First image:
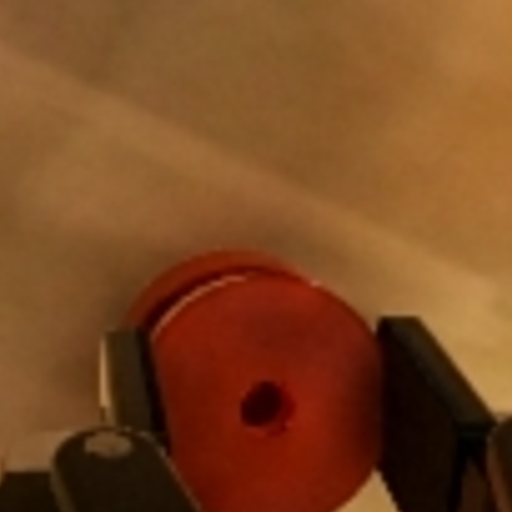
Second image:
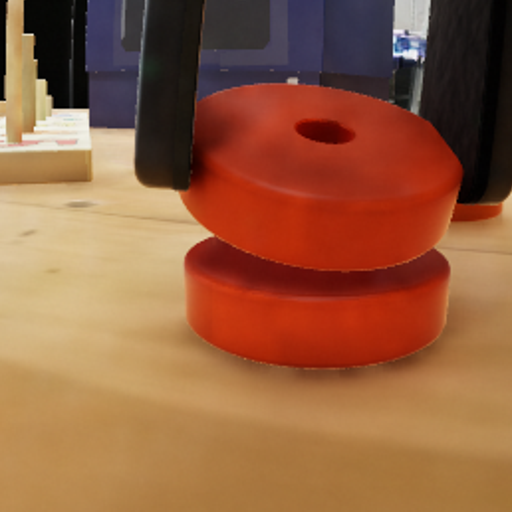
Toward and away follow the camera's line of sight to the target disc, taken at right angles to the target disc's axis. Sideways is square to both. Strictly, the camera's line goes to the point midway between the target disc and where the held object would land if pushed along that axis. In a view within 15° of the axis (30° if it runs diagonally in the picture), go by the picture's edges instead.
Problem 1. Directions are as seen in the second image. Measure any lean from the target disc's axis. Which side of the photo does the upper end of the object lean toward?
The right.
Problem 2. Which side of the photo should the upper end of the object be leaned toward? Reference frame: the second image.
The left.
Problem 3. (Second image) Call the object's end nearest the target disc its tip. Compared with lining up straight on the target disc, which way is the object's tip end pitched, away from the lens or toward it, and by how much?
Away from the lens, 18°
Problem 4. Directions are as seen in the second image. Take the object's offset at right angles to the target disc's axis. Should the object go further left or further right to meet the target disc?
right
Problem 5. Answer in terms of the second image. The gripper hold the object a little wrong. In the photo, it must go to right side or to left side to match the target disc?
Right side
